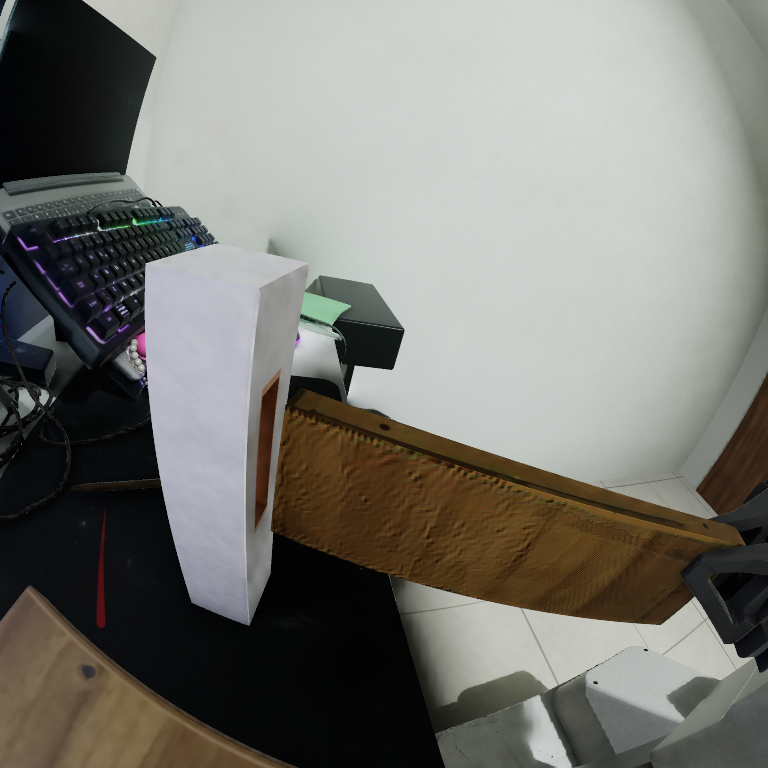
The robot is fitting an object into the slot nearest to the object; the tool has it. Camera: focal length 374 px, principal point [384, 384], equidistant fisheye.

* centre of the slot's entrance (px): [264, 461]
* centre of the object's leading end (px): [282, 467]
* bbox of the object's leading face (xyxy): [270, 386, 301, 531]
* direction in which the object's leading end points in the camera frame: [-0.94, -0.32, 0.06]
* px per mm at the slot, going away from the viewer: 0.6
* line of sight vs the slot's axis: 76.2°

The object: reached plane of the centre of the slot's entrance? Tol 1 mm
no
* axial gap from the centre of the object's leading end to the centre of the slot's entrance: 7.5 mm
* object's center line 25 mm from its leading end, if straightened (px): [346, 487]
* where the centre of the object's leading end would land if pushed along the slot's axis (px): [264, 461]

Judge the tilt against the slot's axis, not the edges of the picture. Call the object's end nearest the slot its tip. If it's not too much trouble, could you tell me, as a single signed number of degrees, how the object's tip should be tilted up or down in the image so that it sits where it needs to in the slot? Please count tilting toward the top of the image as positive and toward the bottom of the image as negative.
-3.9°

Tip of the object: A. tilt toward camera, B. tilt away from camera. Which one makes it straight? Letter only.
A

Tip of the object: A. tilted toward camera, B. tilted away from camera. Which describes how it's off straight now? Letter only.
B

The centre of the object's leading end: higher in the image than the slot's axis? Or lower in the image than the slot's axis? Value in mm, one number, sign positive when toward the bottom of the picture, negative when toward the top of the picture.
0.0

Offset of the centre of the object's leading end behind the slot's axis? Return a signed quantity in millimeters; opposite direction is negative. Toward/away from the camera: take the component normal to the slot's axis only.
0.1
